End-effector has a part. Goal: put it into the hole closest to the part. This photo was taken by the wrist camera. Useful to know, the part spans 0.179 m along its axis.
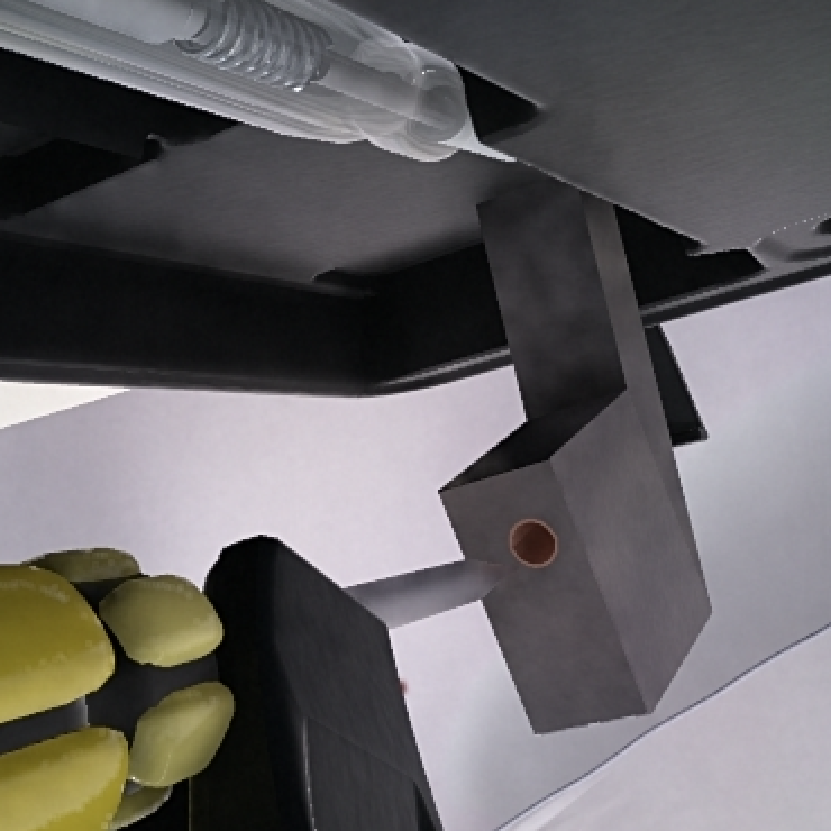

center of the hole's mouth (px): [533, 543]
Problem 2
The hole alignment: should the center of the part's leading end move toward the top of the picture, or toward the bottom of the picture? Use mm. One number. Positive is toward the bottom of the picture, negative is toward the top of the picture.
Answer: -2.1
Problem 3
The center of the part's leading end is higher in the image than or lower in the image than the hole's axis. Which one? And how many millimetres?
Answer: lower, 2.1 mm
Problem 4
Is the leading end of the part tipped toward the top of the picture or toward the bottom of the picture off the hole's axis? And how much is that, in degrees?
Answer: down, 17 degrees
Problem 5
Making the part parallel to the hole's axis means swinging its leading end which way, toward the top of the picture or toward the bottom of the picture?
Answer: up
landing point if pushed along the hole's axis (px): [514, 555]
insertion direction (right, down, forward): [0.46, -0.26, 0.85]
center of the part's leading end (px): [498, 572]
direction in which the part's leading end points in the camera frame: [0.39, 0.01, 0.92]
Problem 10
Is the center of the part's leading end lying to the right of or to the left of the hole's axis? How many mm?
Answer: left, 2.3 mm
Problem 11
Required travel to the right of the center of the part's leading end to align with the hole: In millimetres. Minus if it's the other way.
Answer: 2.3
